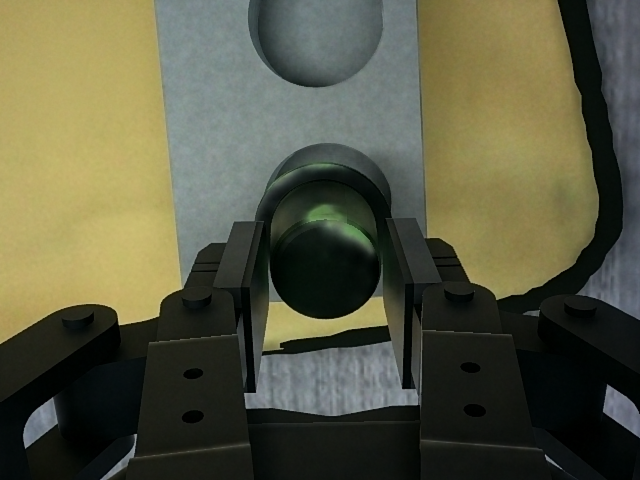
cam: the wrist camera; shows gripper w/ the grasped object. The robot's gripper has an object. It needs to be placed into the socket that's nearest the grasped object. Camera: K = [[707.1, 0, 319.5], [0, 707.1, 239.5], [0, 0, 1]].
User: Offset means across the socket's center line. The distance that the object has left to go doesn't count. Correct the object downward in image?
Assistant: No
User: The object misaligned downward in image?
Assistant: Yes
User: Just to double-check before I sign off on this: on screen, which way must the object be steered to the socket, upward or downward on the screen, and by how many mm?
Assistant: Upward, 2.4 mm
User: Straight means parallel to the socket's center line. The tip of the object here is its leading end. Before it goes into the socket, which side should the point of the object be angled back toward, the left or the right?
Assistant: It should be angled back toward the right.
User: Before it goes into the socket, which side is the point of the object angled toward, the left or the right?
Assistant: It's angled toward the left.
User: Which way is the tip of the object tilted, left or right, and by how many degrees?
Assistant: Left, 5 degrees
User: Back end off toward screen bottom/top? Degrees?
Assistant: Toward screen bottom, 10°
